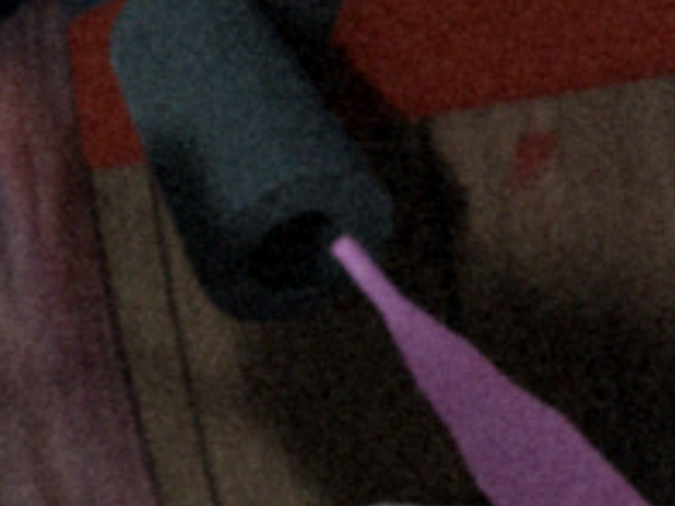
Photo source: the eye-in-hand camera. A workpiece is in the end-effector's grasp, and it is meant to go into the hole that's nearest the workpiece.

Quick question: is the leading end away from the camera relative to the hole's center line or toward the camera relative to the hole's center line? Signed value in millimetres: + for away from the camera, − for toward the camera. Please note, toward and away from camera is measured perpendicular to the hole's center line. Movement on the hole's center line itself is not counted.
-3
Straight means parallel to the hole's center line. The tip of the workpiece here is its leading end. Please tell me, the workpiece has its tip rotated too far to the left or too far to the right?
Too far to the left.
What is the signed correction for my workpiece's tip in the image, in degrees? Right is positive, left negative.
7°
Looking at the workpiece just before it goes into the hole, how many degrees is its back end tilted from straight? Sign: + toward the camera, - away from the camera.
-13°
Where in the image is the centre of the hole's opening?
[300, 252]
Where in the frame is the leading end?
[342, 244]
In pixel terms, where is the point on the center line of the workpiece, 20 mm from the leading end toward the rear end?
[457, 380]
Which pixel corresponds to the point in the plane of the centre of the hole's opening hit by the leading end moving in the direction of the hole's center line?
[325, 218]
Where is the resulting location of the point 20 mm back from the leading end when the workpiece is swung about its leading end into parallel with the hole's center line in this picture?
[431, 381]
